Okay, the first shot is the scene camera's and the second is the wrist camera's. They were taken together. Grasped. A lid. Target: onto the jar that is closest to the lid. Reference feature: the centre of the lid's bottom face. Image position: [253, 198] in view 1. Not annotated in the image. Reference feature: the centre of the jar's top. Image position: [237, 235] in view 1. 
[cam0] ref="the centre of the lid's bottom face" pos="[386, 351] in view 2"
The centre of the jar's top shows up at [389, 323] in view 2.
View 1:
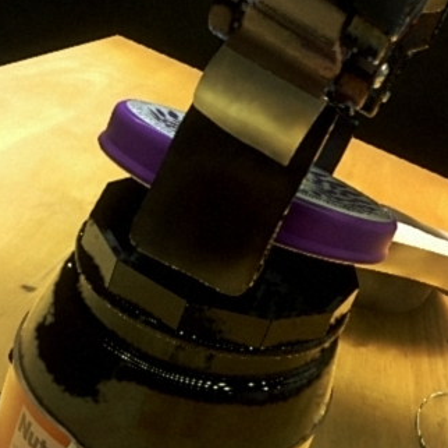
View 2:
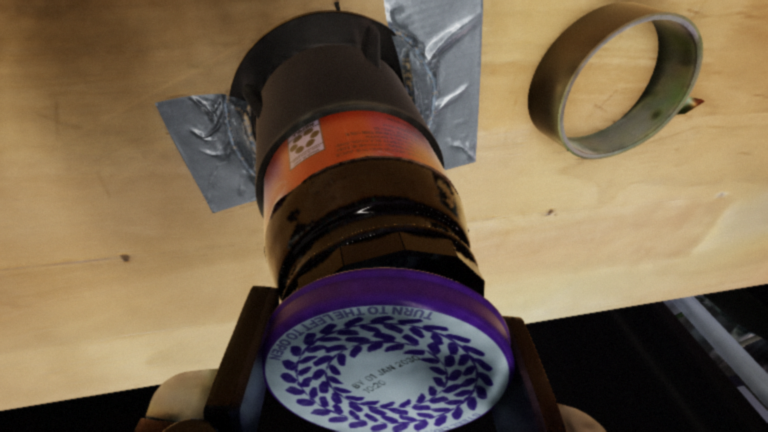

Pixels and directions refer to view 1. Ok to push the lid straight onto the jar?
No. Tilt the lid's rear end 2.8° left and 13.5° to the near side, pivoting on its leading end. Shift the lid 2.8 mm to the near side. Then guide it straight on.
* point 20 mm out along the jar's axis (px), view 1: [268, 159]
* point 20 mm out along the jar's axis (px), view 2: [407, 388]
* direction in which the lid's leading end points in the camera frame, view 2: [0.02, -0.61, 0.79]
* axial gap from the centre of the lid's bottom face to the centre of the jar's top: 8.7 mm
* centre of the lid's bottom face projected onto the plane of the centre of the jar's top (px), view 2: [380, 325]
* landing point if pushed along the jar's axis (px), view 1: [240, 230]
